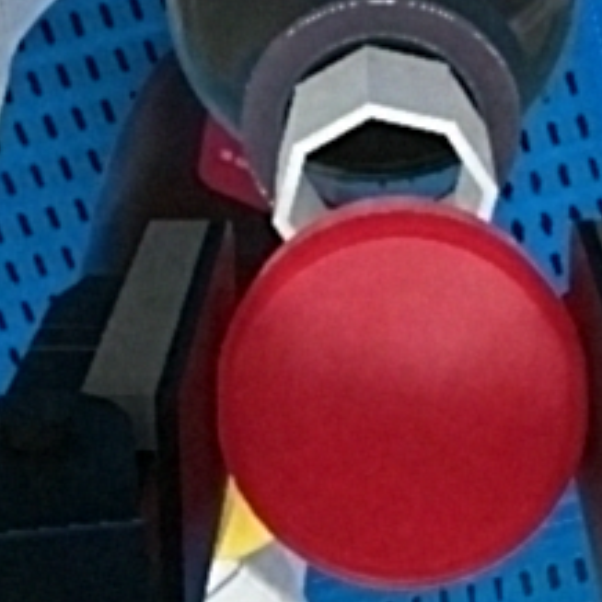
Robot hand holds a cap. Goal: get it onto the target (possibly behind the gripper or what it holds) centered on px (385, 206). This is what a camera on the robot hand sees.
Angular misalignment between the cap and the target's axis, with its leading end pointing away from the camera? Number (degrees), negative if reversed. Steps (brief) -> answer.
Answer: Leading end at (399, 363)
20 mm back along its center line: (402, 402)
If it were straight, that would be at (407, 493)
The difference has a component of 80.7 px closer to the camera
At about 10.79 px/mm, that's 80.7 / 10.79 = 7.5 mm
Its tail end leans asin(7.5 / 20) = 22° that way, so its leading end points farther from the camera
So: 22
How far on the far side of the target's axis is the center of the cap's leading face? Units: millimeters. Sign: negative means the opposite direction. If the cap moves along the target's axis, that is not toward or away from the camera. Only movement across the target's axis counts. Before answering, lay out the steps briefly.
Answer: Leading end at (399, 363), target at (385, 206)
Gap along the axis ≈ 38.0 mm
Pushed straight on, it lands at (389, 184)
Its miss has a component of 22.5 px closer to the camera
Scale that way ≈ 8.23 px/mm
Offset = 22.5 / 8.23 = 2.7 mm
So: -2.7
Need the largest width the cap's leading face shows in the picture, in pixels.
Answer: 336 px
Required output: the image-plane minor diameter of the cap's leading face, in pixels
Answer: 331 px
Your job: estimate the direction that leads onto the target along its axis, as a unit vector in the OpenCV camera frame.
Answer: [-0.02, -0.34, 0.94]
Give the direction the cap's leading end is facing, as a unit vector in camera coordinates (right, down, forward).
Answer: [0.00, 0.04, 1.00]
